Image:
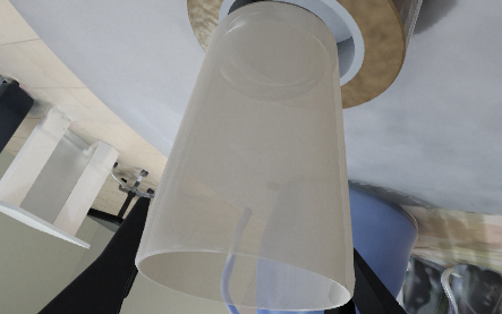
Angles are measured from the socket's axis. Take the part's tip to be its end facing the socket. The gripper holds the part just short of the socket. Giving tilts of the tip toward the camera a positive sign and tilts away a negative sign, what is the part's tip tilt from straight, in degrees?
-8°
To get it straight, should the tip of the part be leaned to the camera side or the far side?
Lean it 8° to the camera side.
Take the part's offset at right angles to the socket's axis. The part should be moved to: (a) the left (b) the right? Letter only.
b
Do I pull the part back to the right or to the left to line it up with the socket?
right
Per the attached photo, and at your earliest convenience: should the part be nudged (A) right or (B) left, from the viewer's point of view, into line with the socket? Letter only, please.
A
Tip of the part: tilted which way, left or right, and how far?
12° to the left
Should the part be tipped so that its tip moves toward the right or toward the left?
Its tip should move toward the right.
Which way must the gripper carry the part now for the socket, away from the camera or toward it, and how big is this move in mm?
Away from the camera, 2.9 mm.
